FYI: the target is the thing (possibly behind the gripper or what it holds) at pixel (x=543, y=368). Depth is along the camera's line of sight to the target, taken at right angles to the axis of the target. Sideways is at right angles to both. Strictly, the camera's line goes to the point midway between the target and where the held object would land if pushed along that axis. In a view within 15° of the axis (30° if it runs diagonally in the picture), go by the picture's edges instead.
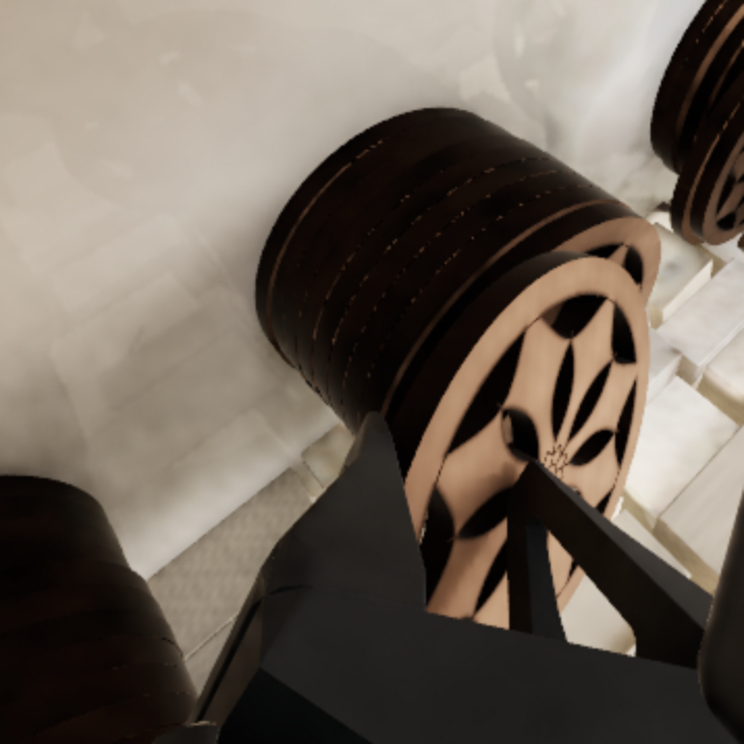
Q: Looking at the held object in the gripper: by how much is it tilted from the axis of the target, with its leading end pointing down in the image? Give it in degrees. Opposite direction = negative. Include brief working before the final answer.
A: Leading end at (523, 461)
10 mm back along its center line: (550, 475)
If it were straight, that would be at (546, 486)
The difference has a component of 10.5 px up in the image
At about 3.35 px/mm, that's 10.5 / 3.35 = 3.1 mm
Its tail end leans asin(3.1 / 10) = 18° that way, so its leading end points down in the image
Final answer: 18
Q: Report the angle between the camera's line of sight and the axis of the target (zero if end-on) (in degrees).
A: 70
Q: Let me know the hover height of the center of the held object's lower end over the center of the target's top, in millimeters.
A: 27.0
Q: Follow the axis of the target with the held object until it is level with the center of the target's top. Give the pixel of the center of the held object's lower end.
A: (469, 403)
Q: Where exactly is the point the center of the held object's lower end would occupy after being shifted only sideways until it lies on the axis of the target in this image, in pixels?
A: (596, 417)
